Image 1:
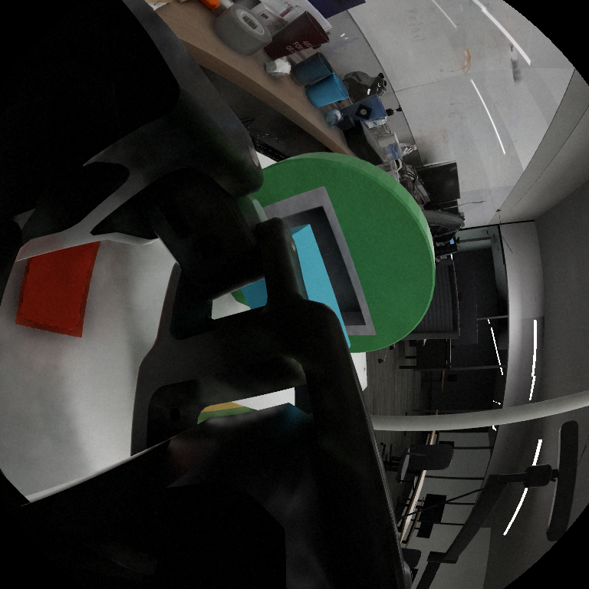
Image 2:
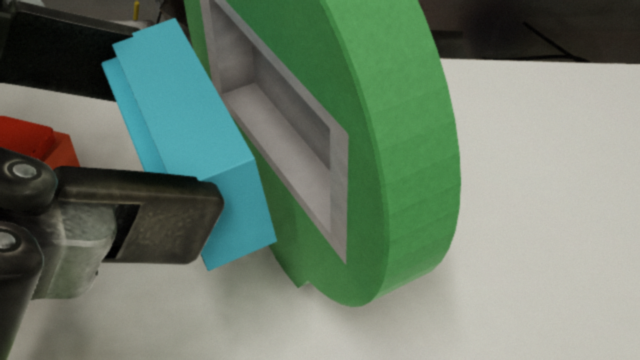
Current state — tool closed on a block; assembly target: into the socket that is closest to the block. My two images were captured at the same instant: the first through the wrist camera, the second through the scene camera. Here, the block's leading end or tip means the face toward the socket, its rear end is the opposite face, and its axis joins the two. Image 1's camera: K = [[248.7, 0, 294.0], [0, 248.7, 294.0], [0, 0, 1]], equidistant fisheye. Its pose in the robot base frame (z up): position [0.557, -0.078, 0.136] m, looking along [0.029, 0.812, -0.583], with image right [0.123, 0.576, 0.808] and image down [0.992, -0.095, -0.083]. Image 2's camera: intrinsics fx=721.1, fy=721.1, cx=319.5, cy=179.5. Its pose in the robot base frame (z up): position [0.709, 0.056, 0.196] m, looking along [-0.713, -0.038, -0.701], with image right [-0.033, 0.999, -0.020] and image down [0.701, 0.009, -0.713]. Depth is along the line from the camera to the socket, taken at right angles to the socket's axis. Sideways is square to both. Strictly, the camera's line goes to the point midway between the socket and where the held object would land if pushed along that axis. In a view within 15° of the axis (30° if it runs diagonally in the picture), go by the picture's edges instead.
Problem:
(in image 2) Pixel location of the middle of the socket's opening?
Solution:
(266, 108)
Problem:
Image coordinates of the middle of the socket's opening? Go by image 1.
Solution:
(315, 276)
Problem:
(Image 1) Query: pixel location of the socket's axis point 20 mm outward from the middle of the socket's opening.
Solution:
(299, 301)
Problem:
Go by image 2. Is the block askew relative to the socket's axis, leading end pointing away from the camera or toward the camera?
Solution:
toward
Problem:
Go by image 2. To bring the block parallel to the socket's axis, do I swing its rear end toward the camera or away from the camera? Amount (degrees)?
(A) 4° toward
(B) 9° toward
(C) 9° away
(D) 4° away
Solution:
B
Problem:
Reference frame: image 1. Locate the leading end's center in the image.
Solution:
(305, 292)
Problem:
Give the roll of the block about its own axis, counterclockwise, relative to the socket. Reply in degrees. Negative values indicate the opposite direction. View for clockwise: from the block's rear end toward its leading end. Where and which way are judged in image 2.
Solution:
0
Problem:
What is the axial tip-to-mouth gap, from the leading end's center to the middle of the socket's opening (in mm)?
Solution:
13.0 mm
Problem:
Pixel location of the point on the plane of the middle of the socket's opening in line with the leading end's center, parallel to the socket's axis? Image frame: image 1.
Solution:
(315, 277)
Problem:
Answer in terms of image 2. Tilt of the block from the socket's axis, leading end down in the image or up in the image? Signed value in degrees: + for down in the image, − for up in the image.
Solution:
-1
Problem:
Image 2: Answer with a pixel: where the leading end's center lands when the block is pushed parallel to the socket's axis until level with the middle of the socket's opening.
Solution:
(266, 108)
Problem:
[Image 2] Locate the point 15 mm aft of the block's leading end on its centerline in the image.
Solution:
(171, 145)
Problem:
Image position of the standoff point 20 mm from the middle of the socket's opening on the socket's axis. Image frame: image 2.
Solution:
(200, 133)
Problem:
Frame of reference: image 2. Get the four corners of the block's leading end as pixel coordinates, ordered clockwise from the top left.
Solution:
(174, 17), (254, 157), (277, 242), (201, 100)
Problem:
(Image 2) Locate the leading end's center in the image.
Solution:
(223, 124)
